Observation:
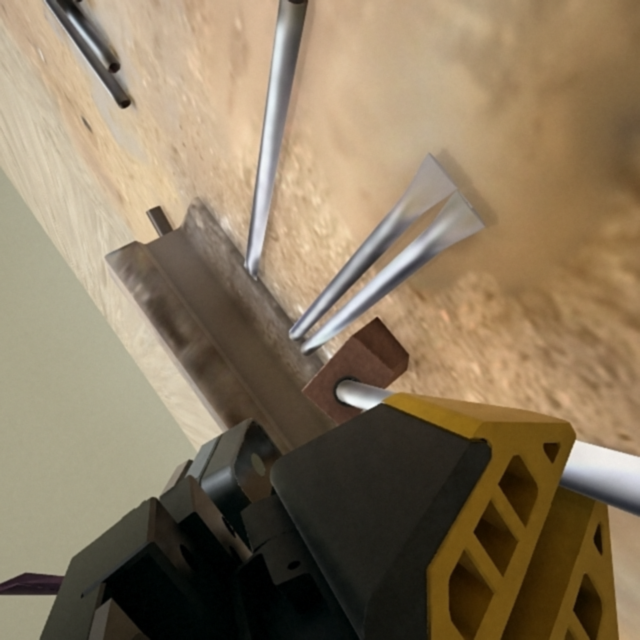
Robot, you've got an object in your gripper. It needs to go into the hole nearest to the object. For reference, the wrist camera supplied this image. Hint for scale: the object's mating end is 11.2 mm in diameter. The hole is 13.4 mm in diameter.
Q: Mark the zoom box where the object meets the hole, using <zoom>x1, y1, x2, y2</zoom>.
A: <zoom>300, 340, 400, 440</zoom>
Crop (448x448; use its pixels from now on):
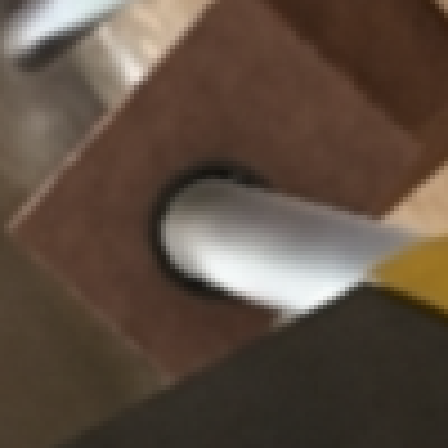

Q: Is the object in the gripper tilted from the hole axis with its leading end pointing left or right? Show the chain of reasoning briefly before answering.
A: Leading end at (209, 228)
30 mm back along its center line: (339, 271)
If it were straight, that would be at (240, 237)
The difference has a component of 101.1 px right
At about 10.33 px/mm, that's 101.1 / 10.33 = 9.8 mm
Its back end leans asin(9.8 / 30) = 19° that way, so its leading end points left
Final answer: left

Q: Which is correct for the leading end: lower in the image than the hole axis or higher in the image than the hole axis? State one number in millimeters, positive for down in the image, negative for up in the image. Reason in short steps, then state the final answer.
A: Leading end at (209, 228), hole at (218, 230)
Gap along the axis ≈ 10.6 mm
Pushed straight in, it lands at (200, 226)
Its miss has a component of 3.7 px up in the image
Scale that way ≈ 8.71 px/mm
Offset = 3.7 / 8.71 = 0.4 mm
Final answer: -0.4

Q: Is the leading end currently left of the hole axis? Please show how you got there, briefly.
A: Leading end at (209, 228), hole at (218, 230)
Gap along the axis ≈ 10.6 mm
Pushed straight in, it lands at (200, 226)
Its miss has a component of 17.9 px left
Scale that way ≈ 8.57 px/mm
Offset = 17.9 / 8.57 = 2.1 mm
Final answer: yes

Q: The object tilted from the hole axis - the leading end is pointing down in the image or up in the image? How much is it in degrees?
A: 6 degrees up

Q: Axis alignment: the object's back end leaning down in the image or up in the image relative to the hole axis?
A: down
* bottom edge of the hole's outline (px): (218, 289)
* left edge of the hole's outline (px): (159, 230)
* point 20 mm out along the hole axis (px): (238, 235)
